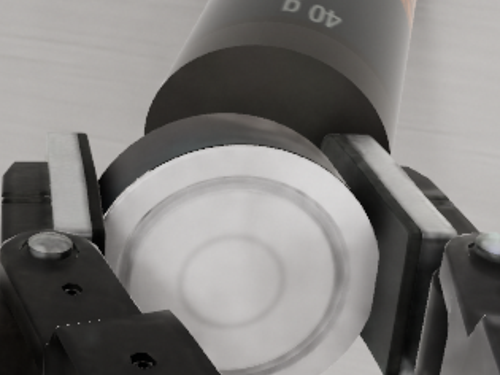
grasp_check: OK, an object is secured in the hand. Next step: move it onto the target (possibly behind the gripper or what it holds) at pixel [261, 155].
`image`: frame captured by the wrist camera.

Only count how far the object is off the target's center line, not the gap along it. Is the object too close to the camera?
No.
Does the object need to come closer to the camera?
Yes.
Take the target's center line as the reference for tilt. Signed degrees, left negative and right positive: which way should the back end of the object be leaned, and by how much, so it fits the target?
-19°
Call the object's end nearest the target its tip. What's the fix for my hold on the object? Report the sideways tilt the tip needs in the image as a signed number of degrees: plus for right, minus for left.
19°
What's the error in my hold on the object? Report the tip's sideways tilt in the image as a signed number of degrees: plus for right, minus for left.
-19°
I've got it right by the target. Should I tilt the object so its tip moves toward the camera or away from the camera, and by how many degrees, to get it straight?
Tip toward the camera, 15°
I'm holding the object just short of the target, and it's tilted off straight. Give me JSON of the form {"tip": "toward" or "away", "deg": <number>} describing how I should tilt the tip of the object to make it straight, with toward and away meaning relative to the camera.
{"tip": "toward", "deg": 15}
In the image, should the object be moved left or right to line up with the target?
Right
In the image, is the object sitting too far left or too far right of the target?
Left
